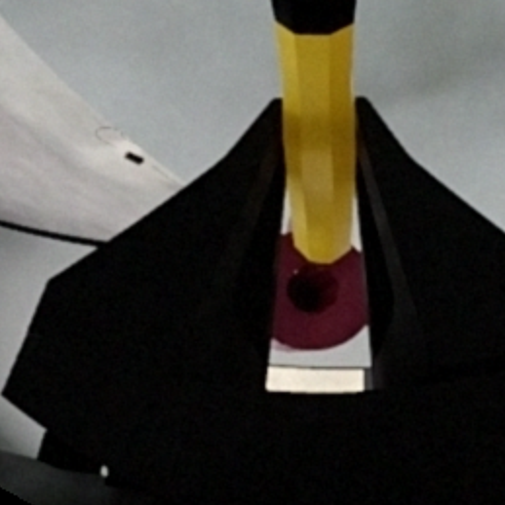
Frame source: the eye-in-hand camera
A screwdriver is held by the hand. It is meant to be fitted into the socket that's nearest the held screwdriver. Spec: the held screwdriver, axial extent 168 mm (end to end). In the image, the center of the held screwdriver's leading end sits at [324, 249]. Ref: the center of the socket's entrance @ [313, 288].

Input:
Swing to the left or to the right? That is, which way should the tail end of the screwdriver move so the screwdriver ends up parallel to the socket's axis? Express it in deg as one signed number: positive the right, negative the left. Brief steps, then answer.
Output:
Leading end at [324, 249]
50 mm back along its center line: [320, 162]
If it were straight, that would be at [375, 201]
The difference has a component of 49.0 px to the left
At about 3.76 px/mm, that's 49.0 / 3.76 = 13.0 mm
Its tail end leans asin(13.0 / 50) = 15° that way, so its leading end points to the right
=> 15
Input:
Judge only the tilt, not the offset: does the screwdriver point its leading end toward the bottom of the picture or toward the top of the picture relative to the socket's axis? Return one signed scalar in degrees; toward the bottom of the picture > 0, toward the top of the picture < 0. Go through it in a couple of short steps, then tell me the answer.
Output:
Leading end at [324, 249]
50 mm back along its center line: [320, 162]
If it were straight, that would be at [375, 201]
The difference has a component of 40.8 px toward the top of the picture
At about 3.43 px/mm, that's 40.8 / 3.43 = 11.9 mm
Its tail end leans asin(11.9 / 50) = 14° that way, so its leading end points toward the bottom of the picture
=> 14
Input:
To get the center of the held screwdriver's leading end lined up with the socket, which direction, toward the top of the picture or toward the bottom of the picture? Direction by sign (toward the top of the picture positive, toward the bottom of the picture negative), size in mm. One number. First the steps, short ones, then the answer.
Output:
Leading end at [324, 249], socket at [313, 288]
Gap along the axis ≈ 17.7 mm
Pushed straight in, it lands at [312, 259]
Its miss has a component of 29.0 px toward the top of the picture
Scale that way ≈ 2.42 px/mm
Offset = 29.0 / 2.42 = 12.0 mm
=> -12.0
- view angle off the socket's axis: 16 degrees
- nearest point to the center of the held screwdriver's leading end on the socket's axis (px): [325, 281]
